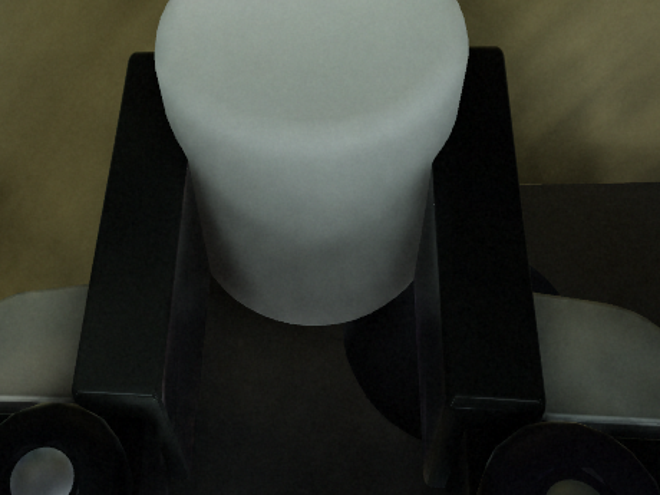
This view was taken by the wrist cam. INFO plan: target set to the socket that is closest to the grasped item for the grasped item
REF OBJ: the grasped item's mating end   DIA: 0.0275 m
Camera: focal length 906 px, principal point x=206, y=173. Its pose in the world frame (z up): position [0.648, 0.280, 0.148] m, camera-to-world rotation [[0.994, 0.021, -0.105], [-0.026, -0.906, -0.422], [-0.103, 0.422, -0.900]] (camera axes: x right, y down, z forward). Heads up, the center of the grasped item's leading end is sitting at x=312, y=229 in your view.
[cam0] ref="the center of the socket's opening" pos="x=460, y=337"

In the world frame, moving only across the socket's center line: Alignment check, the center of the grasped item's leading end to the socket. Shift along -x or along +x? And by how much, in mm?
19.4 mm +x
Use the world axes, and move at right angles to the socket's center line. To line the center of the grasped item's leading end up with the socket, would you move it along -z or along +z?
+z
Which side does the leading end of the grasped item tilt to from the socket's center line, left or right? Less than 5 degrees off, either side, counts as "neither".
neither
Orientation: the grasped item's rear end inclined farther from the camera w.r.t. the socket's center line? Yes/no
yes
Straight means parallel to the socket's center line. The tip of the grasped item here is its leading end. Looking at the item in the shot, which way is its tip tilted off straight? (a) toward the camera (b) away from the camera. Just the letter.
a
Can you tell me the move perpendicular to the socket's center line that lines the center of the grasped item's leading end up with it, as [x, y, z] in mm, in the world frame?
[19.4, -1.4, 2.8]
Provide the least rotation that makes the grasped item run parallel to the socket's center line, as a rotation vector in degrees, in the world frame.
[3, 1, -1]
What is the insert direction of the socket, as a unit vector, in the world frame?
[0.01, -0.87, -0.50]
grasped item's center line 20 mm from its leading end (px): x=309, y=114
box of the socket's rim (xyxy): [343, 238, 582, 452]
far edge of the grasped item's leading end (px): x=333, y=143
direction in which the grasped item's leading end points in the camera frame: [0.10, 0.61, 0.78]
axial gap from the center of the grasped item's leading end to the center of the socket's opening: 20.6 mm
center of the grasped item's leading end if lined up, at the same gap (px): x=487, y=257
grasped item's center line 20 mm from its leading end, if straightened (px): x=314, y=121
